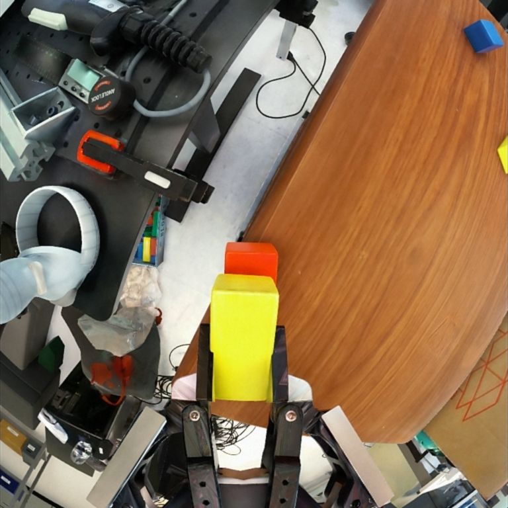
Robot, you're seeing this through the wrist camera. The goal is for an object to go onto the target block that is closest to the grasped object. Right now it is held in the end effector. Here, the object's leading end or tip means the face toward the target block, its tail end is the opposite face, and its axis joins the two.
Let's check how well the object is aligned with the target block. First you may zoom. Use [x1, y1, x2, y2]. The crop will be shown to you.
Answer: [70, 180, 310, 420]
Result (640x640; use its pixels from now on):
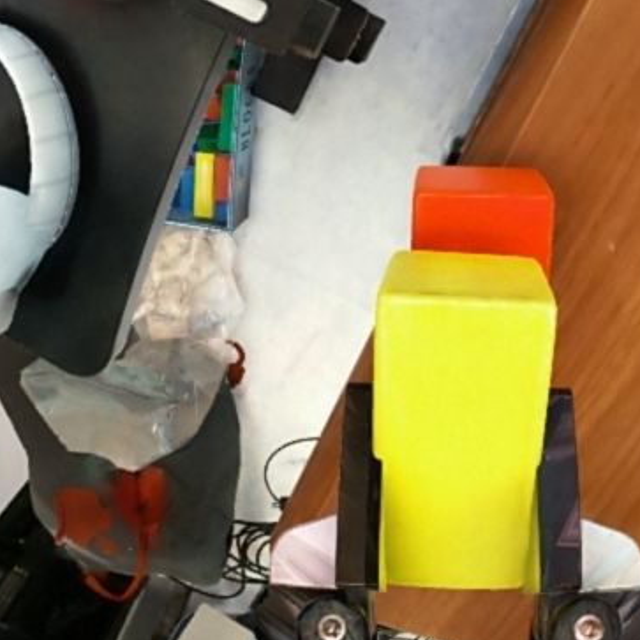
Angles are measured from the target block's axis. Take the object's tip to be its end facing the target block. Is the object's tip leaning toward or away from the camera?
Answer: It's leaning away from the camera.
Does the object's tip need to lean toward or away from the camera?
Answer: It needs to lean toward the camera.
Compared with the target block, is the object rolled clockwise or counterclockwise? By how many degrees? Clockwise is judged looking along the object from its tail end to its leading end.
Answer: clockwise, 2°
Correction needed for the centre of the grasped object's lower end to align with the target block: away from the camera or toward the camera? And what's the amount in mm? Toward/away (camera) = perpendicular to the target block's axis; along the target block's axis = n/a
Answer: toward, 10.0 mm
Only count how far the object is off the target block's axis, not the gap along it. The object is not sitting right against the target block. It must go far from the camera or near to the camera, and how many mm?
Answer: Near to the camera, by 10.0 mm.
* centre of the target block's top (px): (477, 328)
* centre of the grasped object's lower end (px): (457, 389)
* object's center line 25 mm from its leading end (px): (458, 450)
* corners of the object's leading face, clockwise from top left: (392, 247), (539, 255), (514, 507), (386, 502)
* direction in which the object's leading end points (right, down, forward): [-0.05, -0.16, 0.98]
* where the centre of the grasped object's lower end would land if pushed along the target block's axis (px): (456, 371)
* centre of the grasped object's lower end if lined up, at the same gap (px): (479, 345)
